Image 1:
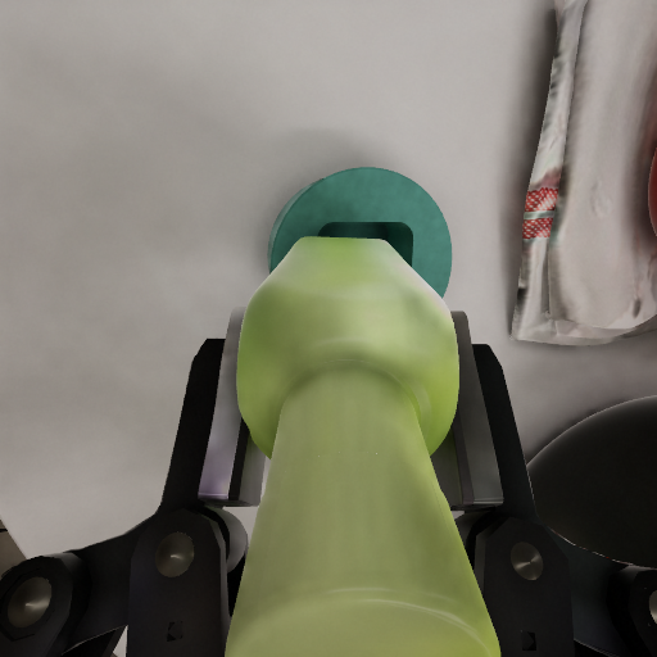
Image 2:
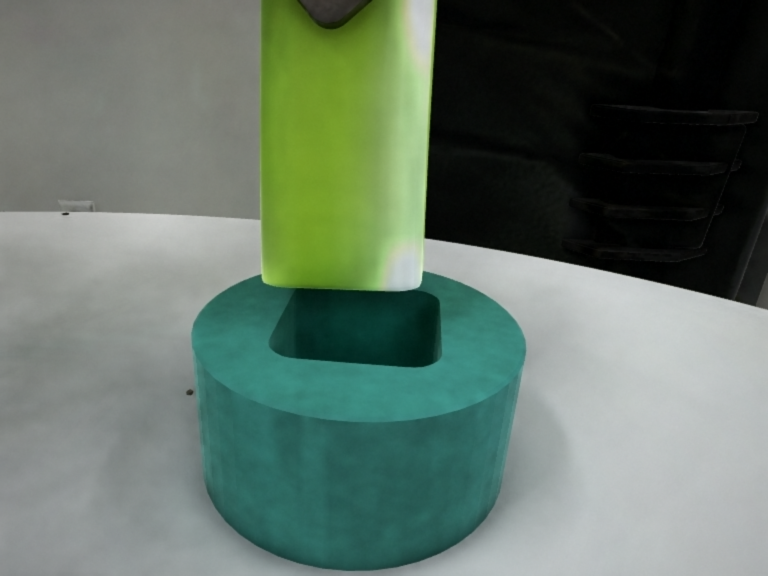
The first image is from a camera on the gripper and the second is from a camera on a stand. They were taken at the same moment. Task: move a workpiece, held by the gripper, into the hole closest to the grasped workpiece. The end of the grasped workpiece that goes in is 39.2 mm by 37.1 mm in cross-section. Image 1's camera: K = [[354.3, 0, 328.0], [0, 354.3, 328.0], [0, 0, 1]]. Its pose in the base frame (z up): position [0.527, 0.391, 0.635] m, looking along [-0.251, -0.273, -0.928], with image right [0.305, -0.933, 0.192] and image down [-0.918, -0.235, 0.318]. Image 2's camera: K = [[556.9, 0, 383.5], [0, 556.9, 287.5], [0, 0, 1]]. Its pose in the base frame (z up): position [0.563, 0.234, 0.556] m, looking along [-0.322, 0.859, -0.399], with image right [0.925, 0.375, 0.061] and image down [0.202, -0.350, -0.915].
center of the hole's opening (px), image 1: (365, 269)
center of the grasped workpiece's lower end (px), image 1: (342, 285)
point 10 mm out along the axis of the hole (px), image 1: (373, 274)
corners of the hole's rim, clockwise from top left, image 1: (316, 222), (415, 220), (409, 311), (318, 317)
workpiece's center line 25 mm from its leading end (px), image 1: (343, 305)
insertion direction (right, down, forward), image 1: [-0.19, -0.32, 0.93]
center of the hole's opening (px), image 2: (361, 319)
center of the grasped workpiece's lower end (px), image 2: (349, 274)
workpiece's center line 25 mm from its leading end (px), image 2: (350, 173)
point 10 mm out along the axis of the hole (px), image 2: (363, 280)
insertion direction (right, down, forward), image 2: [-0.06, 0.91, 0.40]
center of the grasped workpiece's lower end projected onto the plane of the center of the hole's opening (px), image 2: (348, 298)
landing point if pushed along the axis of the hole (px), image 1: (338, 282)

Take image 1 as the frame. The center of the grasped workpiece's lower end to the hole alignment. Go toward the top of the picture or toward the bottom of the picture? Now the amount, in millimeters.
4.7 mm up

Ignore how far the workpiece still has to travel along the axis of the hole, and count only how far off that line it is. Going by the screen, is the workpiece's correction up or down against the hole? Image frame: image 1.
The correction is up on the screen.

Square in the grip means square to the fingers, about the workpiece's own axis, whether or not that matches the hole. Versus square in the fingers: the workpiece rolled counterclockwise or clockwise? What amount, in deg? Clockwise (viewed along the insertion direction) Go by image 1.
0°

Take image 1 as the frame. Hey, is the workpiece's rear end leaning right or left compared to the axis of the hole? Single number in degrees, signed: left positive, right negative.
12

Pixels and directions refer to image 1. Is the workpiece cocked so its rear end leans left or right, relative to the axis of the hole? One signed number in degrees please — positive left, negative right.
12

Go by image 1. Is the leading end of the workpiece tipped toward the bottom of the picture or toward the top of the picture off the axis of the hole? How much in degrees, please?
3° up

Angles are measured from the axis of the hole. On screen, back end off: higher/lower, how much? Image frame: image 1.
Lower, 3°

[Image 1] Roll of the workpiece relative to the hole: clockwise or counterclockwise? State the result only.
clockwise

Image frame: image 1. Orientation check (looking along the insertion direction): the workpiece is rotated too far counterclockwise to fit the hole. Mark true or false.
False

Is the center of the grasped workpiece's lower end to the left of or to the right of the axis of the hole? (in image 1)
left

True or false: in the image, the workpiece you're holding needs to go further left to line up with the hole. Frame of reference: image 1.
False
